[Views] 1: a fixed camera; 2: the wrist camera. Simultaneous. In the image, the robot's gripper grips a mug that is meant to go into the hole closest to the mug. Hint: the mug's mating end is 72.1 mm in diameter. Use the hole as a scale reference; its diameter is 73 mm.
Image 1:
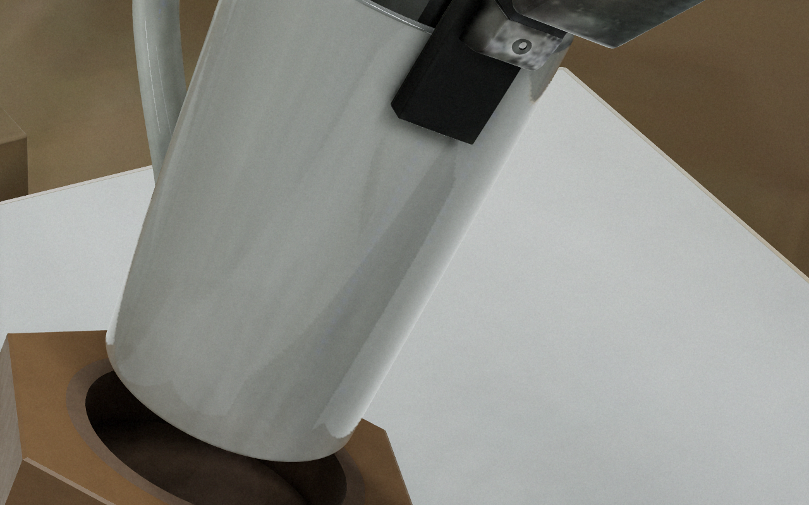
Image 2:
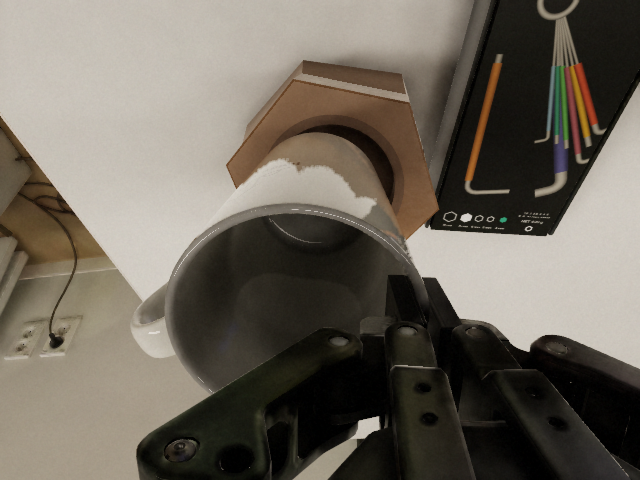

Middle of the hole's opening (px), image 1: (217, 442)
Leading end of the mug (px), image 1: (230, 381)
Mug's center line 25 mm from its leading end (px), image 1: (265, 303)
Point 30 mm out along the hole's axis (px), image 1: (258, 346)
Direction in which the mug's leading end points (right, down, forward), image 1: [-0.39, 0.82, 0.42]
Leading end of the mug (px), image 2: (317, 194)
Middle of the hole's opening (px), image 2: (331, 187)
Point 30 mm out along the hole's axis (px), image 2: (327, 204)
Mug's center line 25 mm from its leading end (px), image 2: (314, 211)
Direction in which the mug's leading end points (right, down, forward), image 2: [0.05, -0.42, 0.91]
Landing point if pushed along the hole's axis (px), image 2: (319, 186)
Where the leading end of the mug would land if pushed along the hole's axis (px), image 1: (210, 427)
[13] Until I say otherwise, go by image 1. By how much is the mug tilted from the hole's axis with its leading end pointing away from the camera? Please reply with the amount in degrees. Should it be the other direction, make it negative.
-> 3
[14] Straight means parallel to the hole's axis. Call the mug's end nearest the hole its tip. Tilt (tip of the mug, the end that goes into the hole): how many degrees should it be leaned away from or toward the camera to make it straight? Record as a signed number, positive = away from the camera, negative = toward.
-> -3°
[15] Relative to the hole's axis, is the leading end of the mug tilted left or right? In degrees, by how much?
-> 1° left
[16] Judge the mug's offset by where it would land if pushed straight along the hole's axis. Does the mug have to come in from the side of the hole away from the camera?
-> Yes
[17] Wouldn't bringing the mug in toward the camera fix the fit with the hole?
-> Yes
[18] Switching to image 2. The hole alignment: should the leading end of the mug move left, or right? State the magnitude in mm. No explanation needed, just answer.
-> 6.9 mm right
